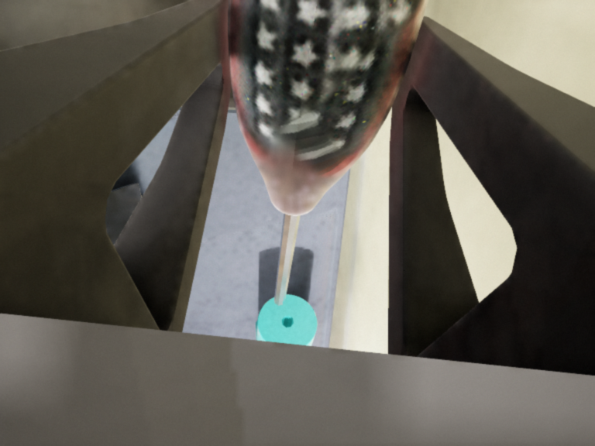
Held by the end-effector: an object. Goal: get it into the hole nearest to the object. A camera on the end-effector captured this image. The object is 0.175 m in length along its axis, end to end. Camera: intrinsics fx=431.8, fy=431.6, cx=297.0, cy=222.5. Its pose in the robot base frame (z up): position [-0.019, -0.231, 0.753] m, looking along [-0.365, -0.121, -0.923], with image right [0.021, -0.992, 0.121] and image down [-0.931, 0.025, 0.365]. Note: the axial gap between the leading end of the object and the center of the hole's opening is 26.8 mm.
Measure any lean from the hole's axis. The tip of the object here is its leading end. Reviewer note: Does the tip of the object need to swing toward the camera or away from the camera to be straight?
The tip needs to swing 4° toward the camera.

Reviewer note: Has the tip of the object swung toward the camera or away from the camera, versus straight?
The tip has swung 4° away from the camera.

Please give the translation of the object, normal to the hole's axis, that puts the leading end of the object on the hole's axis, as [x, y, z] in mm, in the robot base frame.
[0.3, -5.7, -0.4]

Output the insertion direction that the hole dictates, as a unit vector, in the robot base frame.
[-0.83, 0.00, -0.55]

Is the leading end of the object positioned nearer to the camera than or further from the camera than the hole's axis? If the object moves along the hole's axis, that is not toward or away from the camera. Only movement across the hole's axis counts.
nearer

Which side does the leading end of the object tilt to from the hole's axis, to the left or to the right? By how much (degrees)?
left, 1 deg

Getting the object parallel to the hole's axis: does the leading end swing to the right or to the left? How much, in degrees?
right, 1 deg

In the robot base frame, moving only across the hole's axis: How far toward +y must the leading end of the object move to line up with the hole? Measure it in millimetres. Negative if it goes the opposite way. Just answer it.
-5.7

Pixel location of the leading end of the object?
(279, 301)

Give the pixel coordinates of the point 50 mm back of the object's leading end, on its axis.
(286, 252)

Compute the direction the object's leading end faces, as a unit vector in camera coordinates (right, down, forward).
[-0.09, 0.51, 0.85]

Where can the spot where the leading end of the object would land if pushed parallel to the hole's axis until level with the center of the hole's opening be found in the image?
(276, 322)
